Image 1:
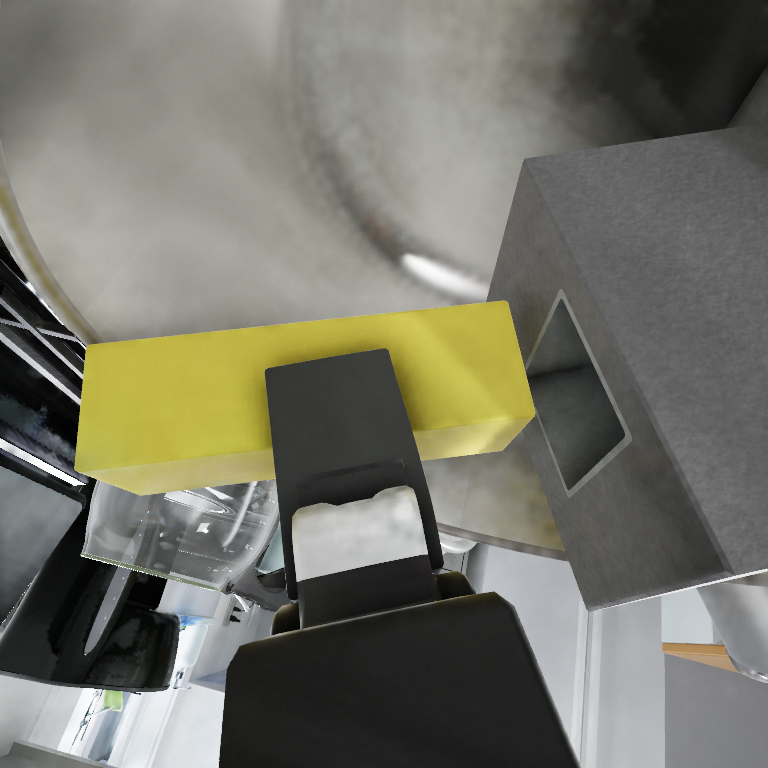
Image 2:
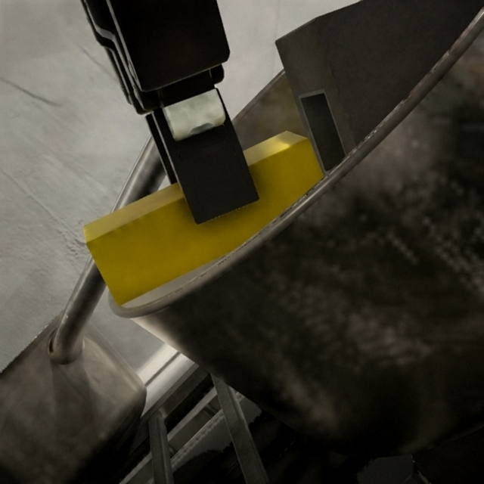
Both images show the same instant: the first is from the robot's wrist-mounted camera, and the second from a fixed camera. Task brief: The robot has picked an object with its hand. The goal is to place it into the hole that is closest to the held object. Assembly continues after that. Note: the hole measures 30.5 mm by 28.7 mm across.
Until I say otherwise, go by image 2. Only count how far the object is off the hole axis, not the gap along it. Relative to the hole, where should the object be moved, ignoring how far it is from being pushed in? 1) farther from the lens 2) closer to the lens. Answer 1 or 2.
1
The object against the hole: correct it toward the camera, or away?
away
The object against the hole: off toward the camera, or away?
toward the camera
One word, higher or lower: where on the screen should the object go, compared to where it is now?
higher
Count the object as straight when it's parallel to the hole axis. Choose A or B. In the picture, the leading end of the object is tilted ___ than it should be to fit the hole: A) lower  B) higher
B
